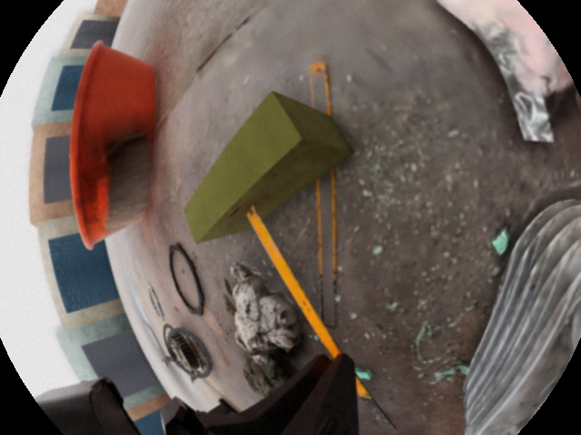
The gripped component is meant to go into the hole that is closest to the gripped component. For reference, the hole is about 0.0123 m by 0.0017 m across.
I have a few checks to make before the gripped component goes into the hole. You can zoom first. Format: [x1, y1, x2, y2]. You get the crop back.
[180, 180, 300, 300]
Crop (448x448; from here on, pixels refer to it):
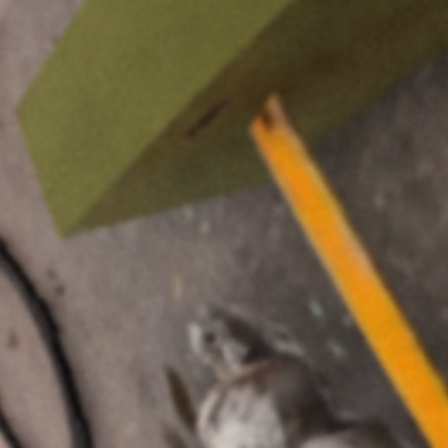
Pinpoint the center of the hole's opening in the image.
(208,117)
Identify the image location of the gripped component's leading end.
(262,110)
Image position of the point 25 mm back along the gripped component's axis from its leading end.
(348,261)
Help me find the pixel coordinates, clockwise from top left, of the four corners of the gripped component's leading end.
(272,92), (278,90), (252,127), (247,129)
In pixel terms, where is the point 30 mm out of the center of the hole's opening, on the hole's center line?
(293,306)
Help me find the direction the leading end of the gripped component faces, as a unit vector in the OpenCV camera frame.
[-0.51, -0.85, 0.16]
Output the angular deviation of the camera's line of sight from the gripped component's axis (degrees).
74
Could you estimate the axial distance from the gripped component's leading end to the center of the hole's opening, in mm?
2.6
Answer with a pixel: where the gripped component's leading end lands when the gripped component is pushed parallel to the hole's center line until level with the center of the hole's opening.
(255,95)
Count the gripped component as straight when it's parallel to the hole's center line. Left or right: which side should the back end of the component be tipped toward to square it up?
Left
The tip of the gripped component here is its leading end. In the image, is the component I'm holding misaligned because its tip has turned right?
No
